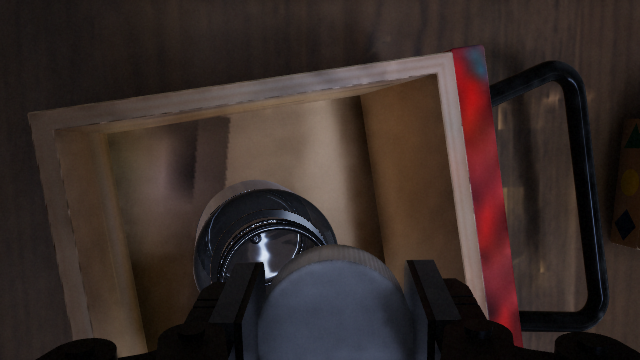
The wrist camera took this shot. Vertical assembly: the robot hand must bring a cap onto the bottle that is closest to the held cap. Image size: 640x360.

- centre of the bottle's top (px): (278, 282)
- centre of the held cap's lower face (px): (334, 314)
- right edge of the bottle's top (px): (337, 280)
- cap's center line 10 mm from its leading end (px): (335, 326)
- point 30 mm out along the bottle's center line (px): (294, 312)
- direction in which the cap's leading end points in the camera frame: [0.02, -0.09, 1.00]
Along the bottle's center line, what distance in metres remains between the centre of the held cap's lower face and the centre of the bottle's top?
Can't tell exactly from nearly end-on: probably 0.000 to 0.018 m. A side view would settle it.
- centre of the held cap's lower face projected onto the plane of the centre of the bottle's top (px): (325, 302)
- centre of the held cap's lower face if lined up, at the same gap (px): (284, 293)
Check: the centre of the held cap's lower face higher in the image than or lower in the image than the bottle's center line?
lower
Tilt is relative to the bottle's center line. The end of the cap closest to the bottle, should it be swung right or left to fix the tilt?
It should be swung left.
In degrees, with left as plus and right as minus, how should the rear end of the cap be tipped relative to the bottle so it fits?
-12°
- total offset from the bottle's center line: 0.014 m
